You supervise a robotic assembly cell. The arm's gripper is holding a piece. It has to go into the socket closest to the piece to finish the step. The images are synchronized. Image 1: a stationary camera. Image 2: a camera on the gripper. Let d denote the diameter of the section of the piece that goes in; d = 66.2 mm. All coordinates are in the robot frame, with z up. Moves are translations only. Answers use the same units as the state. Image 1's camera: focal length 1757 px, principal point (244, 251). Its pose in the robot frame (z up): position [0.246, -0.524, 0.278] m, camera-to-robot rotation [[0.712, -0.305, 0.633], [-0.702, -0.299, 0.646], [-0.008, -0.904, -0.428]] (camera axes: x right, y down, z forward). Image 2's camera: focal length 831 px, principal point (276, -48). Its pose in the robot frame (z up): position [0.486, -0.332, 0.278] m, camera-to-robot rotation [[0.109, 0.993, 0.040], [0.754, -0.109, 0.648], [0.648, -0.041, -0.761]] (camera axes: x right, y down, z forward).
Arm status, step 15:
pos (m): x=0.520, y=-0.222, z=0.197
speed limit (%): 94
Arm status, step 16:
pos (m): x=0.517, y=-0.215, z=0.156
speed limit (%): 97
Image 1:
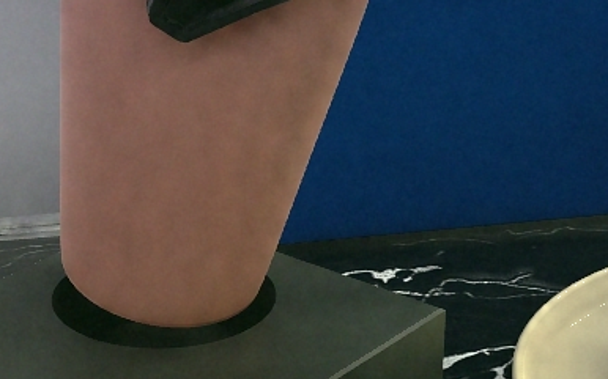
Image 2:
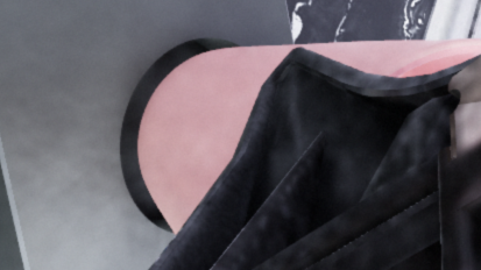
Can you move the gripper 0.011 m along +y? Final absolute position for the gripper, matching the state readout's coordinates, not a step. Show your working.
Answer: Now at x=0.517, y=-0.215, z=0.156
Move by x=0.000, y=0.011, z=0.000
x: 0.517 + 0.000 = 0.517
y: -0.215 + 0.011 = -0.204
z: 0.156 + 0.000 = 0.156
=> x=0.517, y=-0.204, z=0.156
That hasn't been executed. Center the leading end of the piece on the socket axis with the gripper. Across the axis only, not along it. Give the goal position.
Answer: x=0.517, y=-0.215, z=0.156
